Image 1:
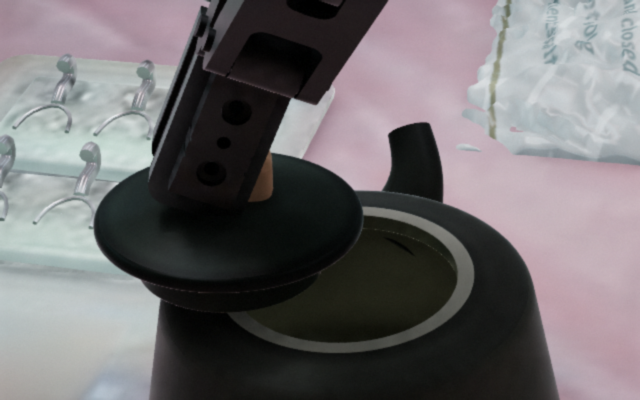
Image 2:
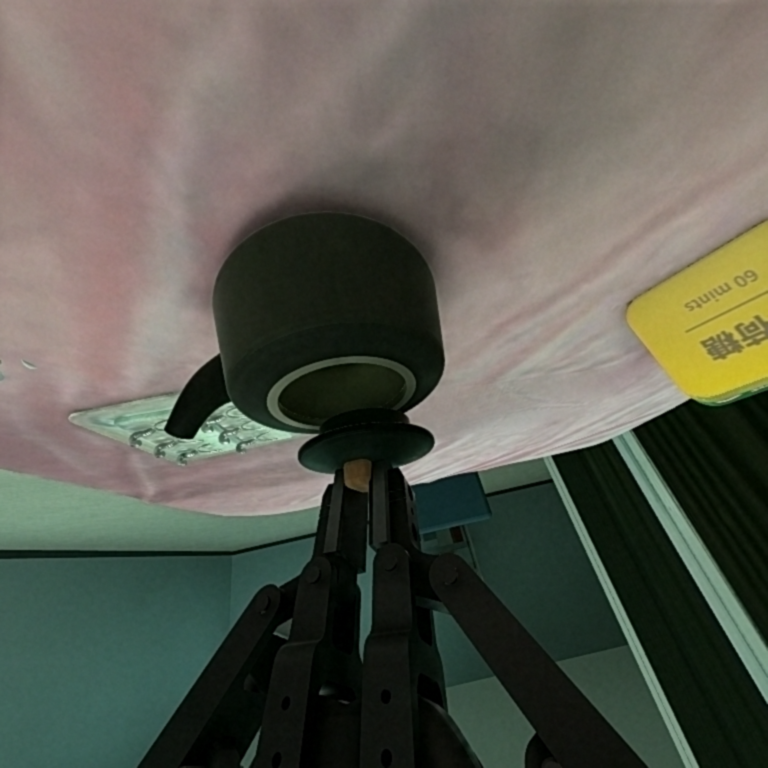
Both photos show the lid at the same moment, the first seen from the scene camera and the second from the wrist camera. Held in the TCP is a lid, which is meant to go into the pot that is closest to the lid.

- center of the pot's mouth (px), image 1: (345, 275)
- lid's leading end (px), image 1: (230, 264)
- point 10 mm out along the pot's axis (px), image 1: (343, 238)
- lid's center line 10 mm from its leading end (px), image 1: (228, 225)
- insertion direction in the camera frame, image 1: [0.05, 0.84, 0.54]
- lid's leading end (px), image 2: (365, 427)
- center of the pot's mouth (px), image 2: (344, 400)
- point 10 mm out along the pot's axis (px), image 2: (348, 423)
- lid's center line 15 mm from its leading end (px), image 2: (368, 459)
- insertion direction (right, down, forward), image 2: [-0.20, -0.85, 0.49]
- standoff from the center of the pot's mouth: 3 mm
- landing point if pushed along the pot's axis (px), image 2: (363, 421)
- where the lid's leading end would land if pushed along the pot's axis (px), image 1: (231, 275)
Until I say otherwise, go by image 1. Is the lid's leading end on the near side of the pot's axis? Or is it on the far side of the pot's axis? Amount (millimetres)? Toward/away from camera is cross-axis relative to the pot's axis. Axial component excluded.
4 mm to the far side
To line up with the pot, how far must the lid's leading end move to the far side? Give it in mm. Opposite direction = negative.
-4
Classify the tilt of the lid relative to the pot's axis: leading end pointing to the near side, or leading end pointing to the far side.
near side
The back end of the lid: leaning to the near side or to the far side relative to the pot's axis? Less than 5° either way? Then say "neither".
neither
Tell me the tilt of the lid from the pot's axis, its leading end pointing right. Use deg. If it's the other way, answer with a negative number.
-2
